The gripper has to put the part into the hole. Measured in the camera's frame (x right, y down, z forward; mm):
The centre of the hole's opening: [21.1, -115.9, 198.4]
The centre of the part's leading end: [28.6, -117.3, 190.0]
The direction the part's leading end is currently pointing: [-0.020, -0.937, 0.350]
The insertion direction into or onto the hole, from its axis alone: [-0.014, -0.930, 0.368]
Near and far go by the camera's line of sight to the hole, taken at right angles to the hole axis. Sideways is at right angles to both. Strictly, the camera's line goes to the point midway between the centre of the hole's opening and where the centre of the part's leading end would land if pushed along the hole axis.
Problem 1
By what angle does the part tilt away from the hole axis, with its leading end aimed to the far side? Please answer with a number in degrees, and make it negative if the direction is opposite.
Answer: -1

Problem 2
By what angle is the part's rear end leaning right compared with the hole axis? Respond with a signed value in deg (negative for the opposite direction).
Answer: 0

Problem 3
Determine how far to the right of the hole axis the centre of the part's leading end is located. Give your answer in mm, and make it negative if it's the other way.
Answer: 9

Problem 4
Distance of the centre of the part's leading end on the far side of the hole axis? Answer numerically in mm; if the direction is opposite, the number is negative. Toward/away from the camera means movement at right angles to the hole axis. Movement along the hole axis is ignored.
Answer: -7
